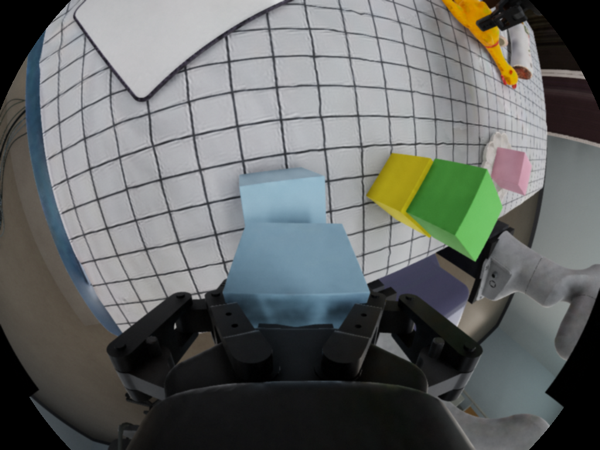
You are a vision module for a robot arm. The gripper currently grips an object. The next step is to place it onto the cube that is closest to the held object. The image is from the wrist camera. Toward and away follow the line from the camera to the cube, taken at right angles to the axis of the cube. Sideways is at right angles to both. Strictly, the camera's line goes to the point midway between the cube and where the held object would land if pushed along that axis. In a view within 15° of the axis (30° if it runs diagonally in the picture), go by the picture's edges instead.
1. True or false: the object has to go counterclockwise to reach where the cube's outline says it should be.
True.

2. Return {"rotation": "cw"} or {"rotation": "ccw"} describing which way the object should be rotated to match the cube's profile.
{"rotation": "ccw"}

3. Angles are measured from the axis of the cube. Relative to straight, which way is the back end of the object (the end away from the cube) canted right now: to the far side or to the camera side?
Far side

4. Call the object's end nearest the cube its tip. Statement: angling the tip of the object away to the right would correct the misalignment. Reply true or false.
false

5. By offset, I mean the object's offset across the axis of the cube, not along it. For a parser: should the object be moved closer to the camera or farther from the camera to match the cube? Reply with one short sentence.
It should be moved closer to the camera.

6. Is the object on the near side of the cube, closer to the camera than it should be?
No

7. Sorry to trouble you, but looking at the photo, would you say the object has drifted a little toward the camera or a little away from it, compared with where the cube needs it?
away
